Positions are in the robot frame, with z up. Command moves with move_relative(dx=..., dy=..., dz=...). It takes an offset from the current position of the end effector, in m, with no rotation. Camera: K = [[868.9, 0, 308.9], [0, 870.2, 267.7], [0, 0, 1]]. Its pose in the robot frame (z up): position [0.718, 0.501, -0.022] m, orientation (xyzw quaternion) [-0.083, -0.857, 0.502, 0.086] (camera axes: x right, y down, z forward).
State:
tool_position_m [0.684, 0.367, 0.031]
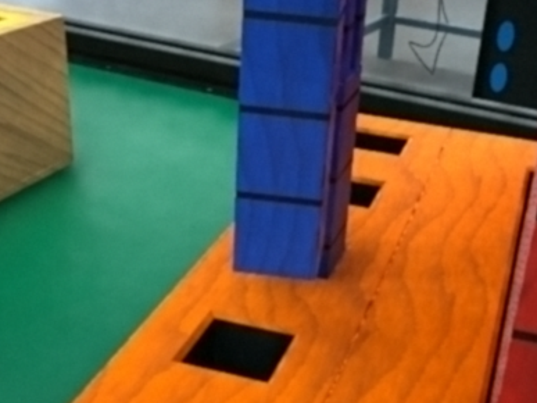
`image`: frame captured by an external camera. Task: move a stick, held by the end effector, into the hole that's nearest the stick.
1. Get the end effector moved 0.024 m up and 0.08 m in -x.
move_relative(dx=-0.080, dy=0.000, dz=0.024)
